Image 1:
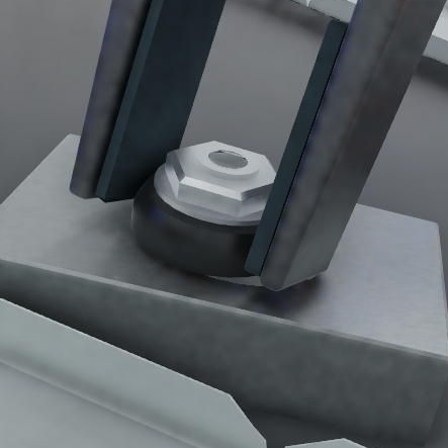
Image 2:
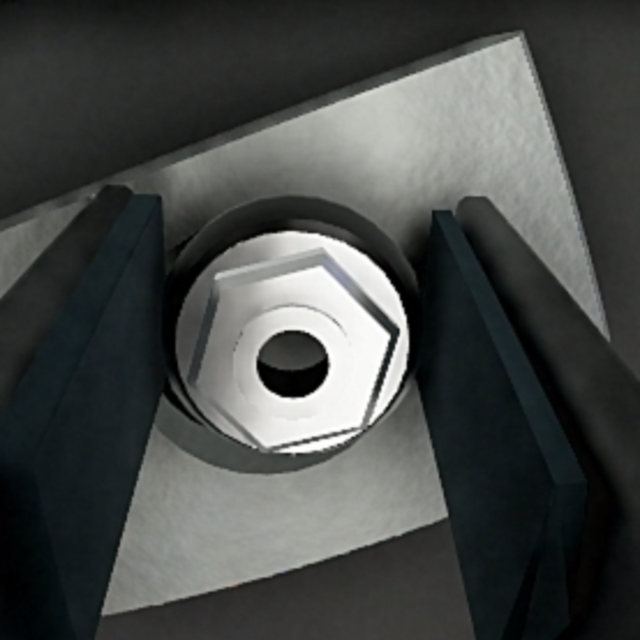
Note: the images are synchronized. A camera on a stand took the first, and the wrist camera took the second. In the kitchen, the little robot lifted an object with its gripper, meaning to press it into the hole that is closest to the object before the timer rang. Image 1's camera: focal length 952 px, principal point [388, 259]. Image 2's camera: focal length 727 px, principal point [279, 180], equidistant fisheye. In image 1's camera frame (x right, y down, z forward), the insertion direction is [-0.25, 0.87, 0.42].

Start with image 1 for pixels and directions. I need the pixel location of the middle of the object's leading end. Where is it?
[214, 232]
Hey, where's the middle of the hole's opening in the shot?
[240, 240]
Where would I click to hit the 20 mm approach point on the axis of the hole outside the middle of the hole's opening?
[261, 142]
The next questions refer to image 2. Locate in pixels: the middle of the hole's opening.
[263, 354]
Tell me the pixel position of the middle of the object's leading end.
[291, 323]
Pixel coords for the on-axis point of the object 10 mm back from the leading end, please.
[292, 348]
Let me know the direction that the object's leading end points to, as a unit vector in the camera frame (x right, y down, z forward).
[0.00, -0.07, 1.00]
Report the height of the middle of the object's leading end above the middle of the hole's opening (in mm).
2.0
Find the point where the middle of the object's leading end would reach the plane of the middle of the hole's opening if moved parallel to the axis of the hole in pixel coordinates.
[290, 317]
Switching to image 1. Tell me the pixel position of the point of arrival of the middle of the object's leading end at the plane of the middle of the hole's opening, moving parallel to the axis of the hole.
[212, 242]
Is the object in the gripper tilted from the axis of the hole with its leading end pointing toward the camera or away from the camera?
Away
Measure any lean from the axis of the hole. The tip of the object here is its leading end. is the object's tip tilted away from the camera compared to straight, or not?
yes
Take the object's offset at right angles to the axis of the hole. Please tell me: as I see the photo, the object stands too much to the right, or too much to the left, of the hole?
Too much to the left
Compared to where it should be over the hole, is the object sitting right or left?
left
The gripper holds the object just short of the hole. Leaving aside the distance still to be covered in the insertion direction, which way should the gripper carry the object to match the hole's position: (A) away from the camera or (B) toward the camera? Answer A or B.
A
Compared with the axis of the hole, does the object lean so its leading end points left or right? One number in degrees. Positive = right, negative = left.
0
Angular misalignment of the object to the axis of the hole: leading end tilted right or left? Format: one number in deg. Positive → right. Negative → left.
0
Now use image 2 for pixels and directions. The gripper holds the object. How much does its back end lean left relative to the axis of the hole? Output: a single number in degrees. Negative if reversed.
1
